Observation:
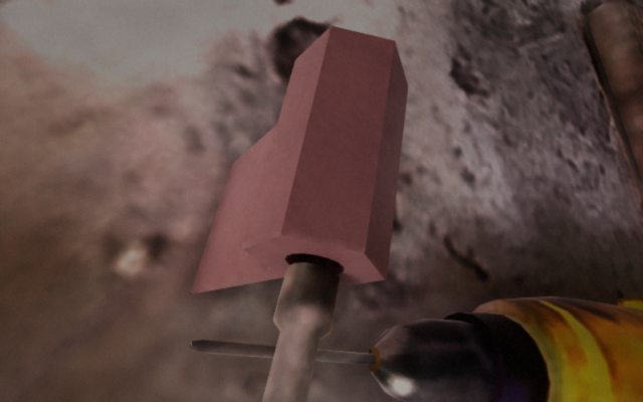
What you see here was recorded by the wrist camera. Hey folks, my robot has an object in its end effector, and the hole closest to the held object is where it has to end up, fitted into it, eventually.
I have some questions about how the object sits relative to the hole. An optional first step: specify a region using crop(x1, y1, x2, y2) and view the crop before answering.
crop(200, 212, 390, 402)
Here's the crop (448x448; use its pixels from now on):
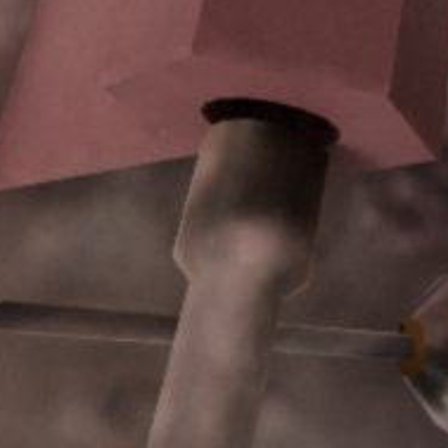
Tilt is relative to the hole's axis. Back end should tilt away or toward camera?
away
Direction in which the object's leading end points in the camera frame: [0.19, -0.80, 0.57]
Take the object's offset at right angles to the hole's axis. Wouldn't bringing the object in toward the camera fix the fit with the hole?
Yes
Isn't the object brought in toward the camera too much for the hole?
No
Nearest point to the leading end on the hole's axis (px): (268, 136)
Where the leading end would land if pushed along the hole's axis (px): (269, 139)
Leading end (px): (267, 150)
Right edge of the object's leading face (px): (330, 164)
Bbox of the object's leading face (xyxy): [205, 118, 330, 179]
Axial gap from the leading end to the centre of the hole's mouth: 1.1 mm
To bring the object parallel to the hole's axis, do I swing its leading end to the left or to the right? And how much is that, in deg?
Left, 1°
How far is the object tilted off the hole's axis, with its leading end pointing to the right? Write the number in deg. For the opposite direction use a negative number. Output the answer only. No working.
1
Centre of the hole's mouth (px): (270, 124)
